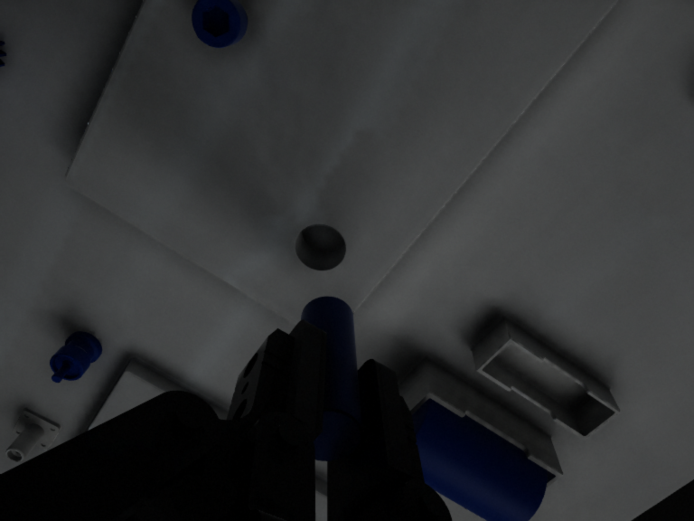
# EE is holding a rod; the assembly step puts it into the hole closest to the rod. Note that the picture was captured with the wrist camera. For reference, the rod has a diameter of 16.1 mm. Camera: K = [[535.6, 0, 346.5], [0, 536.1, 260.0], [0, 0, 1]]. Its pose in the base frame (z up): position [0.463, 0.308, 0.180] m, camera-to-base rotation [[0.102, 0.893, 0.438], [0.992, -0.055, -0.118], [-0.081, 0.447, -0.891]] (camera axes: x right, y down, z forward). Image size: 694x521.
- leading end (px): [327, 318]
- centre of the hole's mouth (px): [320, 247]
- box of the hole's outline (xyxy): [295, 224, 345, 270]
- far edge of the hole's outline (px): [315, 269]
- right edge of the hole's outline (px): [345, 254]
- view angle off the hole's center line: 26°
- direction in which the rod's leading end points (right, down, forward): [-0.03, -0.45, 0.89]
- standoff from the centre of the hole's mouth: 21 mm
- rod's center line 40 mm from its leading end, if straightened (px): [308, 407]
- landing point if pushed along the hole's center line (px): [334, 284]

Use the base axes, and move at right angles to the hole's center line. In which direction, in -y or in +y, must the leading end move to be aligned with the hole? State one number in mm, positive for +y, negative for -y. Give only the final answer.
-3

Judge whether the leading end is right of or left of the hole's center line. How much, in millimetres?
right, 8 mm

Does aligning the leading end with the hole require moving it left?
yes

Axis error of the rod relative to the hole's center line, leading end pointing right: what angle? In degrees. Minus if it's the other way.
-6

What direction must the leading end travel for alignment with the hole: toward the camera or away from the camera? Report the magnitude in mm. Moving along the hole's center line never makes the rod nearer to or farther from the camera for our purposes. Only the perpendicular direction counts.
toward, 12 mm

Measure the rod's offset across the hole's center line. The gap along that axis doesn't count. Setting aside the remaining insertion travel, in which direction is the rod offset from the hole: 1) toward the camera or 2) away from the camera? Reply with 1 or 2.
2

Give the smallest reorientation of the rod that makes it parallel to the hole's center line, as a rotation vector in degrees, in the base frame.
[6, -1, 0]

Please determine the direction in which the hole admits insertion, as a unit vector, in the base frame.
[0.00, 0.00, -1.00]
